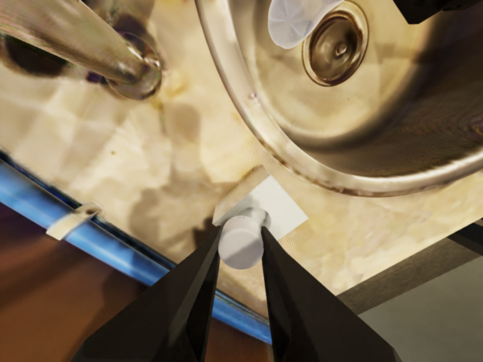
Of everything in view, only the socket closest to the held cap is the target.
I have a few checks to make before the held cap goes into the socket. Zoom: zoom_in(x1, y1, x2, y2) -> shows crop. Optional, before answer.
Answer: zoom_in(170, 180, 300, 310)
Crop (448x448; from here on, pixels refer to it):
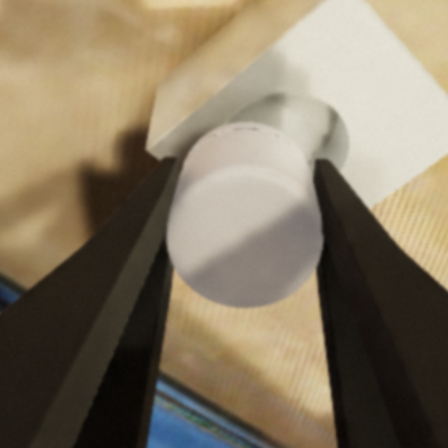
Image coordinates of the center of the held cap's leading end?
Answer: (245, 182)
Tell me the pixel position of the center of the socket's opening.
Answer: (282, 150)
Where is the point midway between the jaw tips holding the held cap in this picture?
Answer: (246, 179)
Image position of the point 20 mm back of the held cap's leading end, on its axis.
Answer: (244, 237)
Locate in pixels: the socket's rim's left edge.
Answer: (215, 160)
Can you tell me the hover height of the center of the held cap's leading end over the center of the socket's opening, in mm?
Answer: 11.9 mm
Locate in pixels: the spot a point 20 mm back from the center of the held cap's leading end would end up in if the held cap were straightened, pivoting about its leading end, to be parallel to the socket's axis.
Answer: (252, 254)
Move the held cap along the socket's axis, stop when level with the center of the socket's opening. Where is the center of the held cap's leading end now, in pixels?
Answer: (242, 149)
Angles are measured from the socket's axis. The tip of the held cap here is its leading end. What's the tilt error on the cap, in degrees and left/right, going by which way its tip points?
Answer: 2° right
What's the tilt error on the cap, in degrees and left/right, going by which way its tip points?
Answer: 2° right
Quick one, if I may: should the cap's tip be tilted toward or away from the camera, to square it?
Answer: Toward
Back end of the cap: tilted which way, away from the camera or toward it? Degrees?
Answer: Toward the camera, 12°
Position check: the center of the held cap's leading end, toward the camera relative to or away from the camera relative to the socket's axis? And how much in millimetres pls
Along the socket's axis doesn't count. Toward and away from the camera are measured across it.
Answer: Toward, 2.1 mm
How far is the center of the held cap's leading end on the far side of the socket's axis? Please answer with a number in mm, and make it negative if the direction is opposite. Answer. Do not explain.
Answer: -2.1
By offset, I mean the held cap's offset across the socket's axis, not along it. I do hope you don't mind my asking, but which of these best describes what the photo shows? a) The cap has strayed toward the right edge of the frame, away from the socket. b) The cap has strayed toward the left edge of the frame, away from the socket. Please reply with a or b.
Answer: b
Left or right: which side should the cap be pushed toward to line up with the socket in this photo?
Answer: right
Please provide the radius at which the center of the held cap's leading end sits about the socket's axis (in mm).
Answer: 10.4 mm
